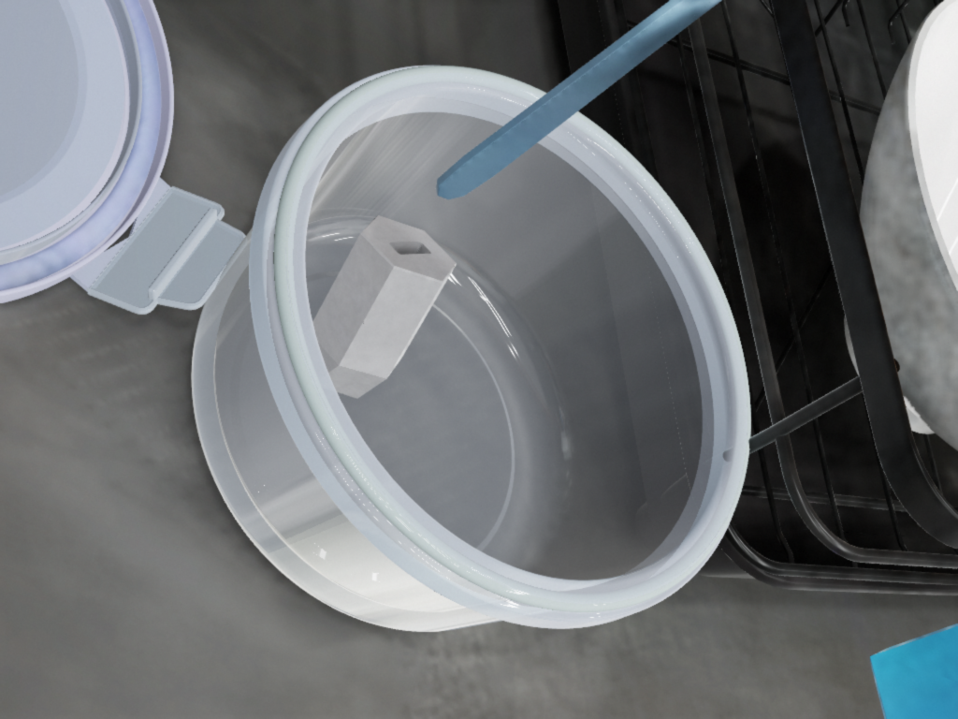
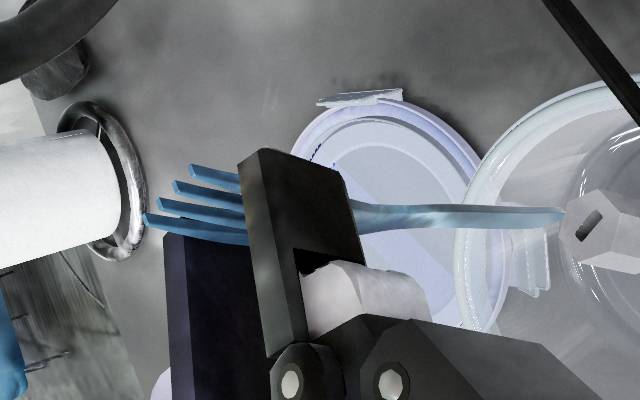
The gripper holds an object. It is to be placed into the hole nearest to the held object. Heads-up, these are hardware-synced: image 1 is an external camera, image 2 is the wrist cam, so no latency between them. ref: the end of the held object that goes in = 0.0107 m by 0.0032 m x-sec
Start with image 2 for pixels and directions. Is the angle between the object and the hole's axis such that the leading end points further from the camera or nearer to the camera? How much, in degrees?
Further, 19.9°

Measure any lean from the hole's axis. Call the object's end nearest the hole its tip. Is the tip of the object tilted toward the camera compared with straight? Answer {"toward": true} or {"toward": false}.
{"toward": false}

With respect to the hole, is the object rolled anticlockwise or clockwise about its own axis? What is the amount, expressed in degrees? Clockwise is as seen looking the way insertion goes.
Clockwise, 15.7°

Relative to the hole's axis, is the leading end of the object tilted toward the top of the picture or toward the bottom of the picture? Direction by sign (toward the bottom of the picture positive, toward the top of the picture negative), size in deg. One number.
-4.9
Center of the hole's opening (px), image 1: [409, 247]
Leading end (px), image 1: [441, 194]
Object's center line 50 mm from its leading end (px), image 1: [587, 77]
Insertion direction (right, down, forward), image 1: [-0.47, 0.76, 0.46]
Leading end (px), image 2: [556, 217]
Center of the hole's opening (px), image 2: [588, 225]
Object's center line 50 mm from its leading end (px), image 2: [489, 215]
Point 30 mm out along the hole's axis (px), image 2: [530, 211]
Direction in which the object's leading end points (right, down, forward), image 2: [0.66, 0.03, 0.75]
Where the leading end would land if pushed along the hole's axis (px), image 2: [589, 225]
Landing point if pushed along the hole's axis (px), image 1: [411, 248]

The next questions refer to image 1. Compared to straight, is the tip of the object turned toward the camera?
No

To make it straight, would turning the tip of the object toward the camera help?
Yes
